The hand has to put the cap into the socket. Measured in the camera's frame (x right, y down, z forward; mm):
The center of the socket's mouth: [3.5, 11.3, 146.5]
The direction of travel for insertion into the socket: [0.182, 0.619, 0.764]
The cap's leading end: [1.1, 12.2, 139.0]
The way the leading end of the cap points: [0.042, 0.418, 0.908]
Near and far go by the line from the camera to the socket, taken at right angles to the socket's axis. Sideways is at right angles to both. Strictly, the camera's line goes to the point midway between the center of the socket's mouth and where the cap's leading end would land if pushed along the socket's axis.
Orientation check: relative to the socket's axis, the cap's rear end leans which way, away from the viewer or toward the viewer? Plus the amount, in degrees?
Toward, 16°

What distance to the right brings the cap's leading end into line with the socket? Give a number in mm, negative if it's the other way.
+3

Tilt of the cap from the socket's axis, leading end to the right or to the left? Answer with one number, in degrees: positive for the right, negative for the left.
-4

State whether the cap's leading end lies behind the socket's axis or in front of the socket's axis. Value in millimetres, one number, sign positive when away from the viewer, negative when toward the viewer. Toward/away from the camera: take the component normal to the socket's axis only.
-5
